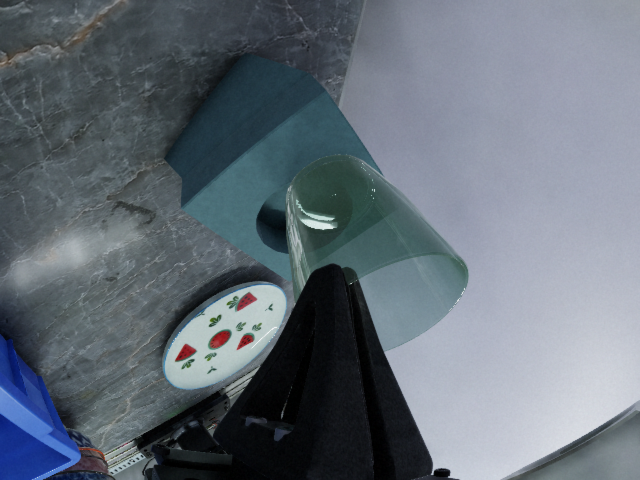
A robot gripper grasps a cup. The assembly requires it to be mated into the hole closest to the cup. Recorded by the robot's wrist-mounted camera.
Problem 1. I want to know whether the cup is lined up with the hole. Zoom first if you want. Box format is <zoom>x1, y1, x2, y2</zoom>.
<zoom>100, 20, 460, 380</zoom>
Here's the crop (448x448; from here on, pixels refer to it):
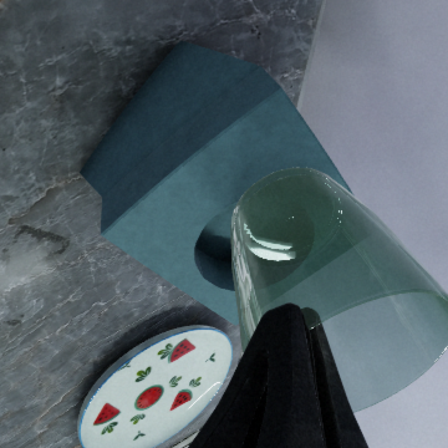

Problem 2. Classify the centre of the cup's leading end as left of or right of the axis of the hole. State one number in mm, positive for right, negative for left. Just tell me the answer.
+22.4

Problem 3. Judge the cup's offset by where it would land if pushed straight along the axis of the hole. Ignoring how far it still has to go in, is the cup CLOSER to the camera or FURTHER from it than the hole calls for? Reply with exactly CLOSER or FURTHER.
CLOSER

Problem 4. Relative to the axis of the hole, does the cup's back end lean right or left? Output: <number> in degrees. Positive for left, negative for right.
+1

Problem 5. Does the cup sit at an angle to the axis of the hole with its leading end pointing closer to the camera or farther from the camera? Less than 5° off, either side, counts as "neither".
neither
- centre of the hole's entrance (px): (256, 247)
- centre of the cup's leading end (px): (288, 216)
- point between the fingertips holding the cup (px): (288, 315)
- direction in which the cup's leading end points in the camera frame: [-0.27, -0.69, 0.67]
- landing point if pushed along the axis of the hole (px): (281, 204)
